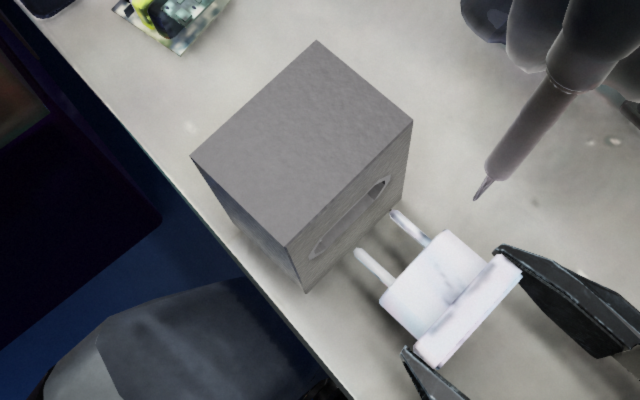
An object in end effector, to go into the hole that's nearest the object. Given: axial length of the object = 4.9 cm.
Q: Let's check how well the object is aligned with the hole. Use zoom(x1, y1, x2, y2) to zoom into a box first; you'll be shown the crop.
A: zoom(310, 120, 560, 370)
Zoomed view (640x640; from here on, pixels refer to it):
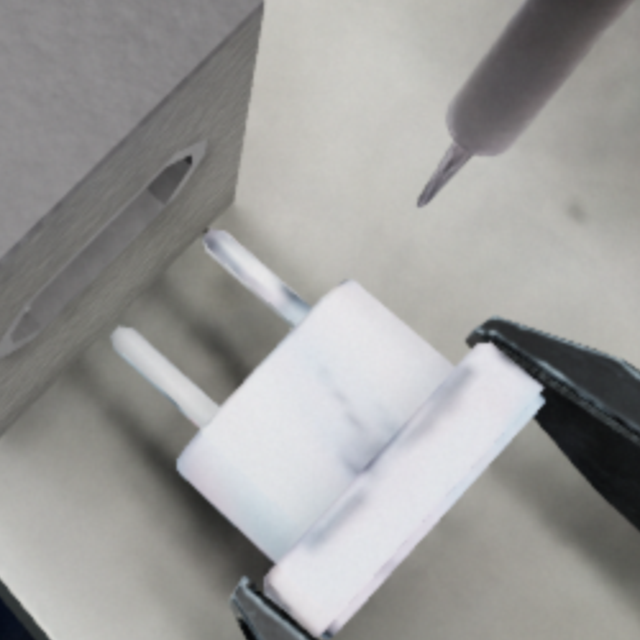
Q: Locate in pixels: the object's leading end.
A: (161, 282)
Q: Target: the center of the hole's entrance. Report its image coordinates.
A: (103, 248)
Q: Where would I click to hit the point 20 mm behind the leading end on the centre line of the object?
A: (268, 379)
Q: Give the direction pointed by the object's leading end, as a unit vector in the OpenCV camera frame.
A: [-0.71, -0.65, 0.27]
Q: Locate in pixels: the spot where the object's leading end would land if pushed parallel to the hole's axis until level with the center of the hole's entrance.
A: (113, 238)
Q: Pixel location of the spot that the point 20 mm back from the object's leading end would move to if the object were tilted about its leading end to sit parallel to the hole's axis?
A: (268, 379)
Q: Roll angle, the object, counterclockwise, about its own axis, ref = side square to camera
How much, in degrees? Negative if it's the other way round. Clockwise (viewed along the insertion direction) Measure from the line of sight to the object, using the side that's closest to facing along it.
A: -6
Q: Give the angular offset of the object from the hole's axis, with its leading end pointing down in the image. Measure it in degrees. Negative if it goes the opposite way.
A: 0
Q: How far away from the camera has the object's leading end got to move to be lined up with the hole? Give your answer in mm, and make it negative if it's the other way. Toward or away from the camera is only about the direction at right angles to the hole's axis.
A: -0.4
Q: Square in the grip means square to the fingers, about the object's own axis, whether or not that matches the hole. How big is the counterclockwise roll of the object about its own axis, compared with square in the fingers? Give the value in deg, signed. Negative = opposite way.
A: 8
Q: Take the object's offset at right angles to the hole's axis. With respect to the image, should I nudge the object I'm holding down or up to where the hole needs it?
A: down
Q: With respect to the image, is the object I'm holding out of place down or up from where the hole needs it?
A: up
